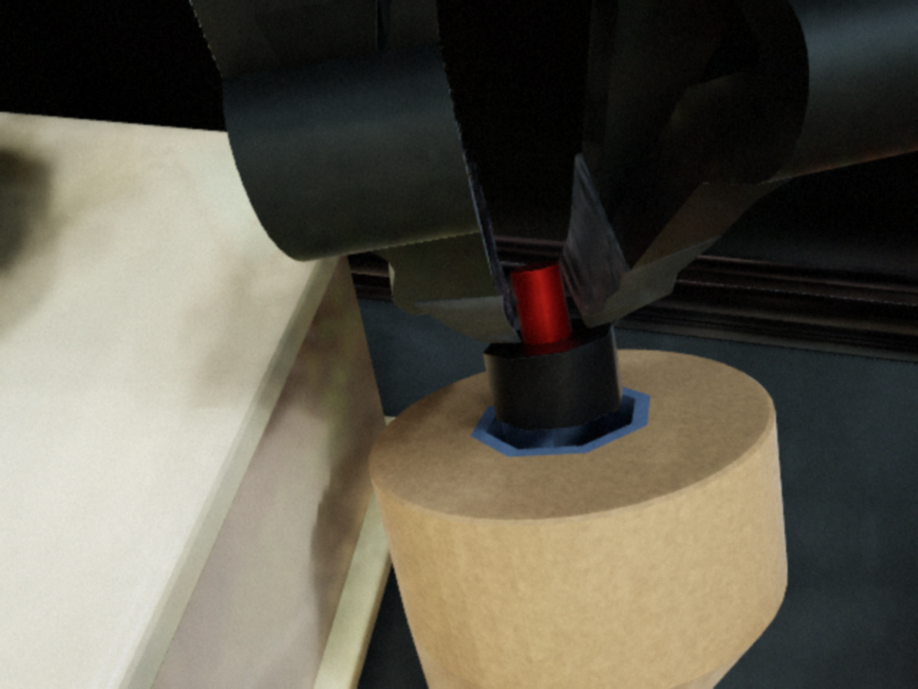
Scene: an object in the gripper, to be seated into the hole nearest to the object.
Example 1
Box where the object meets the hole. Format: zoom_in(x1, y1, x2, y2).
zoom_in(400, 170, 670, 440)
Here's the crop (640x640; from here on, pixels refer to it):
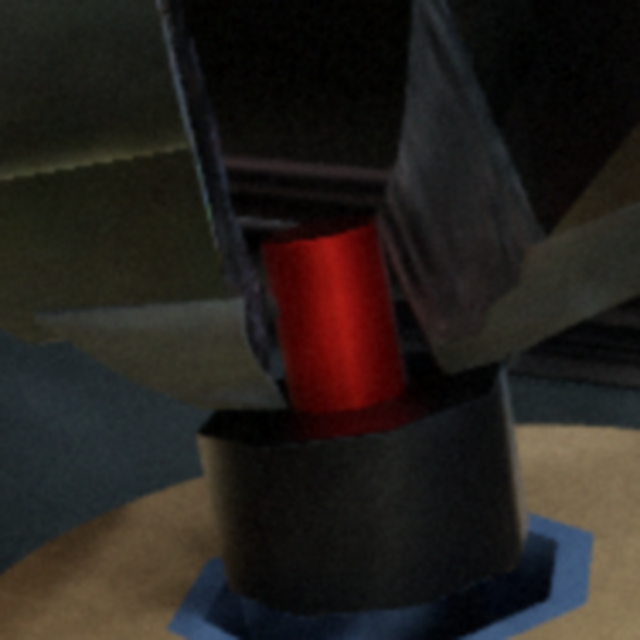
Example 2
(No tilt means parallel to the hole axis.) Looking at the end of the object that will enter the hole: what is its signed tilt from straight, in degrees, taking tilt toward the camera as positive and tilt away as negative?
2.4°
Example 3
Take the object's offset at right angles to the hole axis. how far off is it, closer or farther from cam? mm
farther, 1.6 mm
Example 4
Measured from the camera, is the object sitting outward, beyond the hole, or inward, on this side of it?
Outward
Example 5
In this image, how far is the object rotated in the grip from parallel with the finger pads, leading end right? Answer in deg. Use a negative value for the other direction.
1.1
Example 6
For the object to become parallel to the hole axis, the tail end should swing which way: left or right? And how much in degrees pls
right, 1.0°
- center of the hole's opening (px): (381, 580)
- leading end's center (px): (380, 558)
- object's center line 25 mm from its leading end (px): (326, 269)
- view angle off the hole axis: 67.1°
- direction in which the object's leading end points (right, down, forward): [0.21, 0.95, 0.23]
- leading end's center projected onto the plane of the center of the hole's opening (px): (382, 572)
